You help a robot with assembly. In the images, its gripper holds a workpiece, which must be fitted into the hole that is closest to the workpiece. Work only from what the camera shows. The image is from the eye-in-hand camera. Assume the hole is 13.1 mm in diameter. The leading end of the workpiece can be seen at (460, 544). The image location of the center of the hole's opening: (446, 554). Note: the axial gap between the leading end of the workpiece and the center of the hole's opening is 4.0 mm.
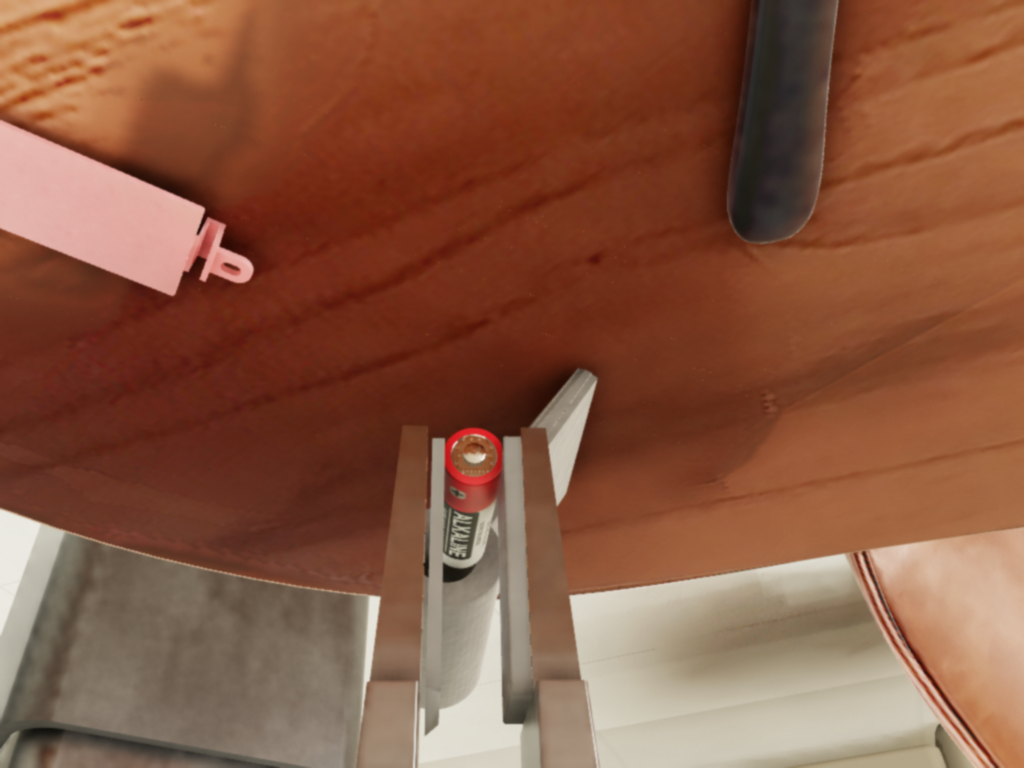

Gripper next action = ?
Swing the workpiece's back end 13° farther from the camera, pivoting on its leading end. Shift the workpiece 2.6 mm left. Then slide it straight in.
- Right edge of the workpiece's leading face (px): (485, 547)
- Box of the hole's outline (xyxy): [414, 527, 477, 582]
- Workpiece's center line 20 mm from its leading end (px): (465, 508)
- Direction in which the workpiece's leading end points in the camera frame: [-0.10, 0.49, 0.87]
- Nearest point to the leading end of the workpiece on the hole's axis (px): (447, 544)
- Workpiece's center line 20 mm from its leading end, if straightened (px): (467, 487)
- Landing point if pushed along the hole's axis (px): (458, 555)
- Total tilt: 13°
